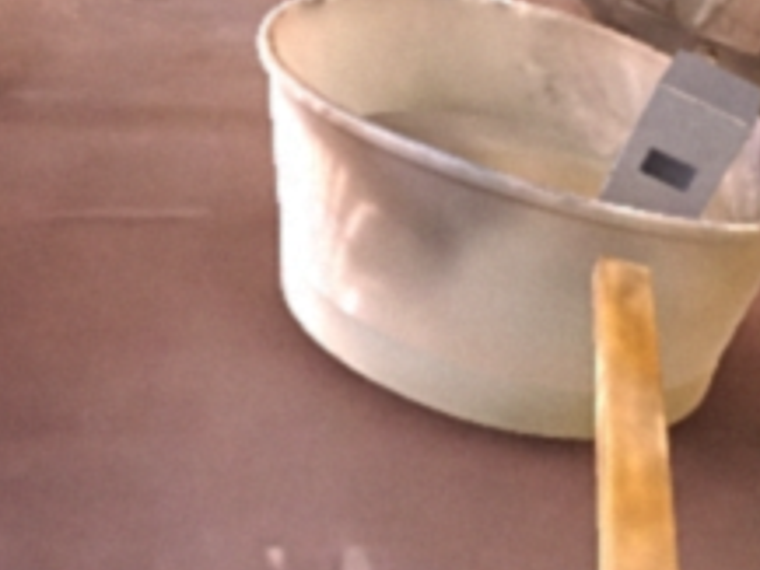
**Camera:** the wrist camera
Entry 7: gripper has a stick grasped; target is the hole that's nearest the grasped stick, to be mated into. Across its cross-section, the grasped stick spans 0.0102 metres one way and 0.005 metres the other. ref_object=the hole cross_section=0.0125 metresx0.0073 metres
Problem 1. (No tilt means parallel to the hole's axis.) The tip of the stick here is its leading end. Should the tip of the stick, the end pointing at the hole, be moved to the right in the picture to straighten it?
Yes
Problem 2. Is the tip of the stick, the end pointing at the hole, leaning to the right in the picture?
No
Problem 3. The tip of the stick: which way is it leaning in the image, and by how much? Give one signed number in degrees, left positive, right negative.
13°
